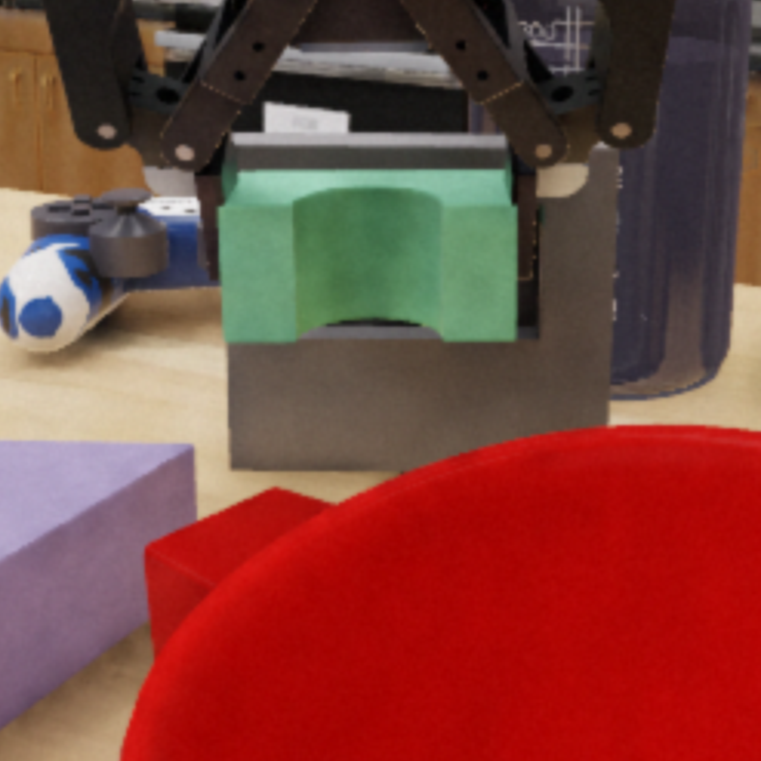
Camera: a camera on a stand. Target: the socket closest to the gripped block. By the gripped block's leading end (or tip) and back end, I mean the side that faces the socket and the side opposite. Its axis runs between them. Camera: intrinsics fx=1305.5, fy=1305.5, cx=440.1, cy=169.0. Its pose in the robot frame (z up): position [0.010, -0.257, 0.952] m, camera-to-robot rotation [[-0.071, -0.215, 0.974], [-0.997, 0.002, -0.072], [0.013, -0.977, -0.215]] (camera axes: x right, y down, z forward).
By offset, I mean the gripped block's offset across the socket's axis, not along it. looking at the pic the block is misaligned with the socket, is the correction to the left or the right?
to the right
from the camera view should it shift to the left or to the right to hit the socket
to the right
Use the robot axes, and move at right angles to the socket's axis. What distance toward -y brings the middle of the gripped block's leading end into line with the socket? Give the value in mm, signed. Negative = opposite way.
+9
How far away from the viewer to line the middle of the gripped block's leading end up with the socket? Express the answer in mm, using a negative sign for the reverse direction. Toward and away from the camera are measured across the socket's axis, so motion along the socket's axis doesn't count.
+16
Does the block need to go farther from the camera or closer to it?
Farther from the camera, by 16 mm.
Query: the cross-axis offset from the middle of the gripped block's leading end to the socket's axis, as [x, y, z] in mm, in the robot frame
[-0.6, -8.9, -16.8]
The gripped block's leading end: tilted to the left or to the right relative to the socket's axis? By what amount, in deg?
0°
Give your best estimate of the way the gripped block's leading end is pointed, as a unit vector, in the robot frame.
[1.00, -0.07, 0.01]
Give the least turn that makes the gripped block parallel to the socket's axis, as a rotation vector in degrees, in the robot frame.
[0, 1, 0]
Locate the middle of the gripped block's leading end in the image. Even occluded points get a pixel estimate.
[375, 234]
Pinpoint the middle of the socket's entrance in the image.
[408, 271]
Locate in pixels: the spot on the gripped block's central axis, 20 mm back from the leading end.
[371, 255]
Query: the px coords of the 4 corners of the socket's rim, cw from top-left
[273, 202], [544, 204], [540, 340], [276, 337]
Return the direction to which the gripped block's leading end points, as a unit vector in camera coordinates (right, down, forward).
[0.00, -0.23, 0.97]
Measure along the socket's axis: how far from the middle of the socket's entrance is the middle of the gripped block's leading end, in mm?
Unclear at this size: roughly 0 to 37 mm. A closer look would help.
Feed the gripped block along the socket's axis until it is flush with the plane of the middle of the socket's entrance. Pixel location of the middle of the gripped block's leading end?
[378, 216]
